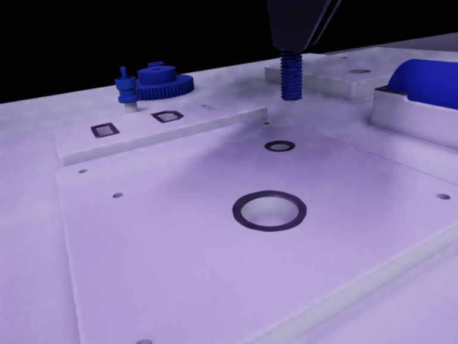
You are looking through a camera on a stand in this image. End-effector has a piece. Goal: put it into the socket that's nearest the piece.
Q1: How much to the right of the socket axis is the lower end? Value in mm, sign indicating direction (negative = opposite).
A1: 4.7
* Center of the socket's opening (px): [279, 145]
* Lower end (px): [291, 98]
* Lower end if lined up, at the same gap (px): [279, 98]
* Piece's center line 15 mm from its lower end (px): [291, 58]
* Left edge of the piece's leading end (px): [280, 98]
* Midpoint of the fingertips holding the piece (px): [297, 47]
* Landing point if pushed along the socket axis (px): [291, 145]
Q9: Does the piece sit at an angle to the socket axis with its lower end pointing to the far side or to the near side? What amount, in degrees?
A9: 0°
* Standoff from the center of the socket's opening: 20.3 mm
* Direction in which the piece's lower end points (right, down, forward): [0.09, 0.89, 0.45]
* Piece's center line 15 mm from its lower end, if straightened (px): [291, 58]
